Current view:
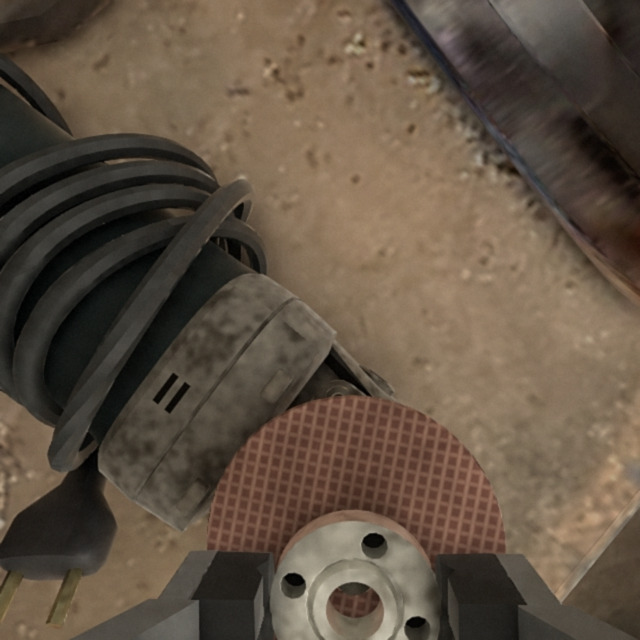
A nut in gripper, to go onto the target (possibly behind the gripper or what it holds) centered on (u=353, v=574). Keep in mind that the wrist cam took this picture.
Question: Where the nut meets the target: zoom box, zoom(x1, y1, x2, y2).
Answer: zoom(230, 380, 490, 640)
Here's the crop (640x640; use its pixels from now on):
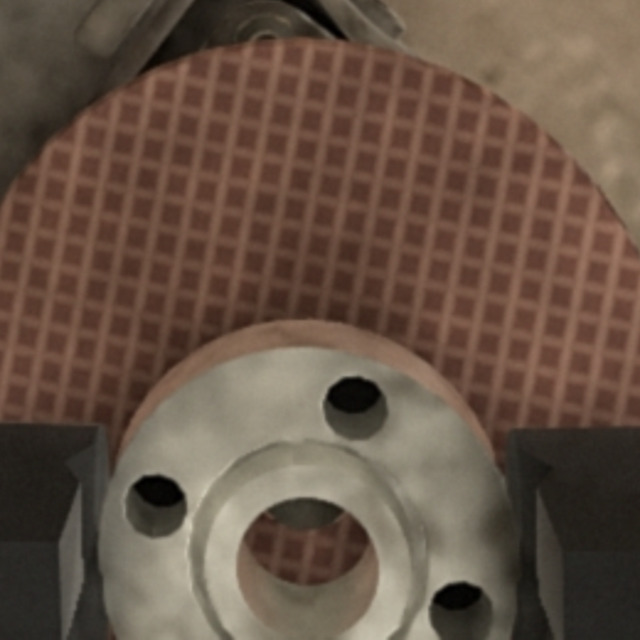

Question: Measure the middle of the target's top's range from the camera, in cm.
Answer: 9.9 cm

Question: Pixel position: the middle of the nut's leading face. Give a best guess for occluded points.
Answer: [306, 518]

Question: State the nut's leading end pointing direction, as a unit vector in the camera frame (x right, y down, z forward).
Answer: [0.06, 0.01, 1.00]

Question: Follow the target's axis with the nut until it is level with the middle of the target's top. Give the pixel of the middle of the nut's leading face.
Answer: [306, 508]

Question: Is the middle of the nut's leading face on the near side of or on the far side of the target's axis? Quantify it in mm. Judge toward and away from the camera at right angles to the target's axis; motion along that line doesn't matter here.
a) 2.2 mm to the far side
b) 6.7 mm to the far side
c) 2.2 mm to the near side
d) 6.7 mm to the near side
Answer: a

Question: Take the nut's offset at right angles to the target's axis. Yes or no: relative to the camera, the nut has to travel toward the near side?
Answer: Yes

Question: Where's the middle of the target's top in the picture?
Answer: [304, 479]
